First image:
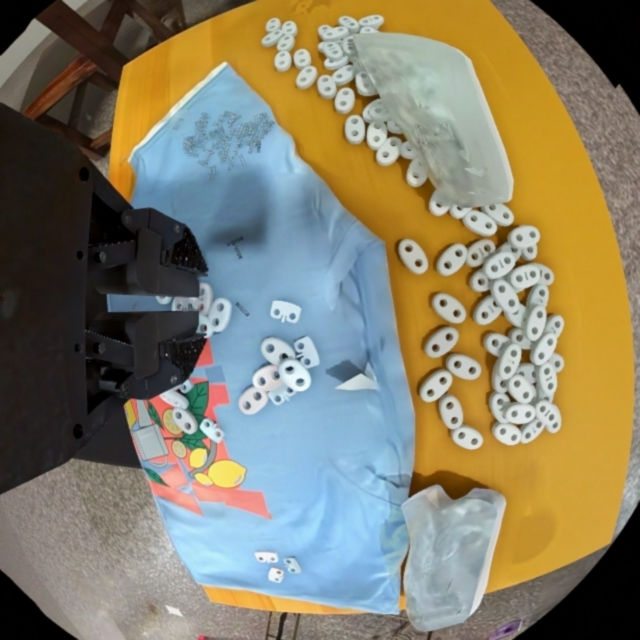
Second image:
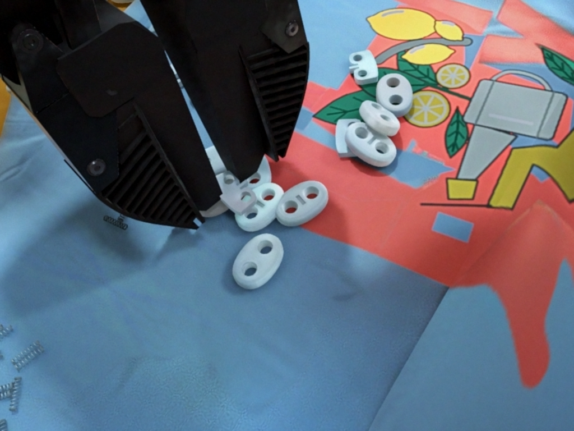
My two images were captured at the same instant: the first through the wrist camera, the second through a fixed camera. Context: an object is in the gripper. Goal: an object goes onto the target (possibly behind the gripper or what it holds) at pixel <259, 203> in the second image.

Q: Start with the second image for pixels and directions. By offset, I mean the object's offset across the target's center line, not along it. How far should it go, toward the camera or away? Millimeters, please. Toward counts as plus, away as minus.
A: +6.4 mm
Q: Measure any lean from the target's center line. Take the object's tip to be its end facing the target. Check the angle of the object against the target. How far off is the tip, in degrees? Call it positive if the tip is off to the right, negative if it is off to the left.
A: -4°
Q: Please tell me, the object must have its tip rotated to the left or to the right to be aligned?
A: To the right.
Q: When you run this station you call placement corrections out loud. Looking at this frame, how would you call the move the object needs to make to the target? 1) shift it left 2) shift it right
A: 2
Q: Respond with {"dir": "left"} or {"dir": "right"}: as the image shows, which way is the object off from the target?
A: {"dir": "left"}
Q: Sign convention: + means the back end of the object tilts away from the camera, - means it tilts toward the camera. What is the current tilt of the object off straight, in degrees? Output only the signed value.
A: -7
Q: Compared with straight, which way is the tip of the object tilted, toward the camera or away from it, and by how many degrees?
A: Away from the camera, 7°
